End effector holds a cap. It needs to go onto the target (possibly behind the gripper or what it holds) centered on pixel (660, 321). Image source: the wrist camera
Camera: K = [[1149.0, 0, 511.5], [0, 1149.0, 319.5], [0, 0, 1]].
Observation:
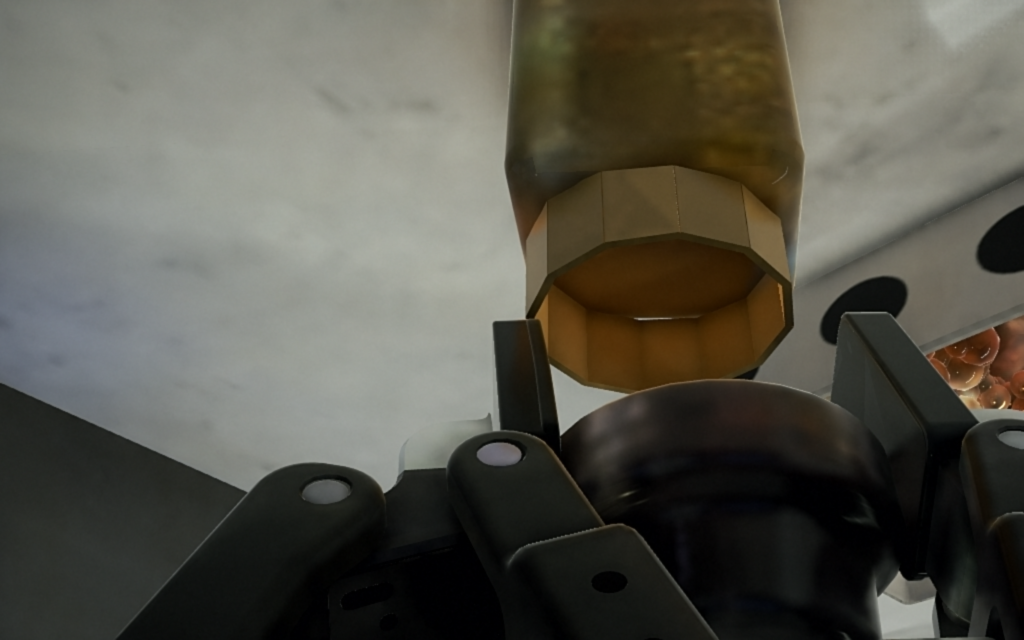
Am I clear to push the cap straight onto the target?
No. Swing the cap's rear end 7 deg away from the camera, pivoting on its leading end. Move the cap 4.6 mm left and 3.5 mm toward the camera. Then push it straight on.
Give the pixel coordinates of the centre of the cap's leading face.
[707, 476]
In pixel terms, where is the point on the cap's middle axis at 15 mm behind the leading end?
[718, 573]
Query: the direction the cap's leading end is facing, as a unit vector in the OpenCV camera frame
[0.03, -0.71, 0.70]
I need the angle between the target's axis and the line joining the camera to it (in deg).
53
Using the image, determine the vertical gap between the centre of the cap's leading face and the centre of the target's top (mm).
24.1
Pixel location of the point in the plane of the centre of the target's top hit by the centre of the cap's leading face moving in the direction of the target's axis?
[693, 333]
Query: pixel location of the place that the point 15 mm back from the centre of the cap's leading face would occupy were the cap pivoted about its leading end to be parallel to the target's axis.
[718, 580]
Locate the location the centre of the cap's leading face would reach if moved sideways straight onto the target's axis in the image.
[671, 465]
